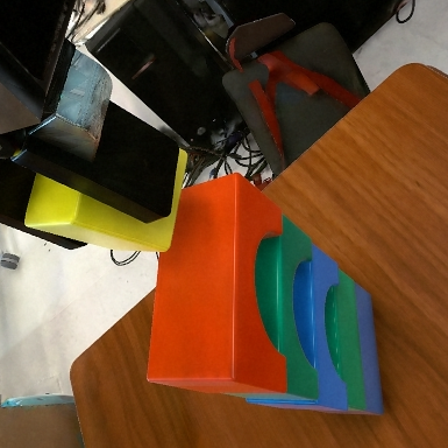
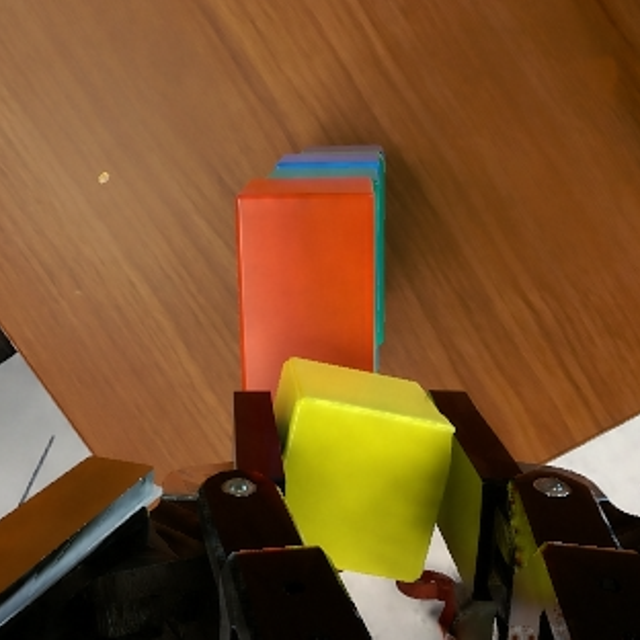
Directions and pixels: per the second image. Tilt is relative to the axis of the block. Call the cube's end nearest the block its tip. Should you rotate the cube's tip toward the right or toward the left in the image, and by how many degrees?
Toward the right, 9°
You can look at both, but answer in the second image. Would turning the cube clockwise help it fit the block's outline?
No.
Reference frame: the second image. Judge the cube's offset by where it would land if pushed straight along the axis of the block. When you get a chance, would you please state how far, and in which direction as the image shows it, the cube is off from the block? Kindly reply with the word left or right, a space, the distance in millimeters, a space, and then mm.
right 9 mm
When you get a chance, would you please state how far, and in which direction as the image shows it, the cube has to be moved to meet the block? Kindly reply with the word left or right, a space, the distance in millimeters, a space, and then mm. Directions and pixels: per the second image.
left 9 mm
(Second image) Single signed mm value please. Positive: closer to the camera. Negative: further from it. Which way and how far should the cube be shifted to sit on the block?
17
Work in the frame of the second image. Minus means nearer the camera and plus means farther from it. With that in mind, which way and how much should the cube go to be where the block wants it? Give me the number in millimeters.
-17 mm
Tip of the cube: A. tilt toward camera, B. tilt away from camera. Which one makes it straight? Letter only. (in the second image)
A
